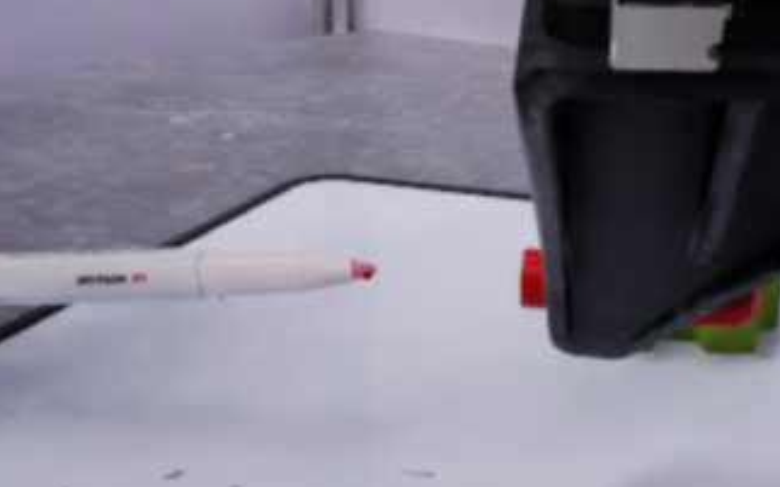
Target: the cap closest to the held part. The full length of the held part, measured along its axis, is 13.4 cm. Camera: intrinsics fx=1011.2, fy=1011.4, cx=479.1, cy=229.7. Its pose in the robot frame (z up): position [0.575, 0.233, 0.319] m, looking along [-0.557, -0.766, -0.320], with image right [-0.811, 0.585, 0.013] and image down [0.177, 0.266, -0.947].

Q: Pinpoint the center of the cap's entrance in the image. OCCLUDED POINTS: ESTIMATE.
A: (523, 277)

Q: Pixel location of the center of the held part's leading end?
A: (376, 270)

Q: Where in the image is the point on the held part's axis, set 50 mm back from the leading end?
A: (122, 276)

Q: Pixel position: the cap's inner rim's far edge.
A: (525, 278)

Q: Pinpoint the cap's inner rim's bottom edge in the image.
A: (522, 303)

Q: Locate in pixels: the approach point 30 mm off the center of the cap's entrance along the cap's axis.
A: (357, 269)

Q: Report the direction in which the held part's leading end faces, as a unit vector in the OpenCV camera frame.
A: [0.99, -0.03, -0.15]

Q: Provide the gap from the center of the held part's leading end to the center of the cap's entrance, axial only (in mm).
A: 27.8 mm

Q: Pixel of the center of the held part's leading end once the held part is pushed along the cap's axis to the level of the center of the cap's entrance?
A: (526, 278)

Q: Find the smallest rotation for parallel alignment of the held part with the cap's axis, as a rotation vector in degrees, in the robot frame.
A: [-3, -3, -1]

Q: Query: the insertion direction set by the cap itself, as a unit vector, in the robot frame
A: [-0.72, 0.70, 0.02]

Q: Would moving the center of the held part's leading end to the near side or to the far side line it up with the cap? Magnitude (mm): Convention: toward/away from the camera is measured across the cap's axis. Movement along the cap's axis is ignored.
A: Unclear from this view: somewhere between 12.0 mm to the near side and 6.0 mm to the far side. A closer look or another angle would help.

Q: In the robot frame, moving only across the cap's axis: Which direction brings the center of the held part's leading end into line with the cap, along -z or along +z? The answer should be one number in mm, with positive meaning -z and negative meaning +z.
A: -1.8

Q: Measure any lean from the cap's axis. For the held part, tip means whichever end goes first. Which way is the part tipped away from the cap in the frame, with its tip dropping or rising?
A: rising

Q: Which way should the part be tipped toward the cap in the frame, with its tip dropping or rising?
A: dropping
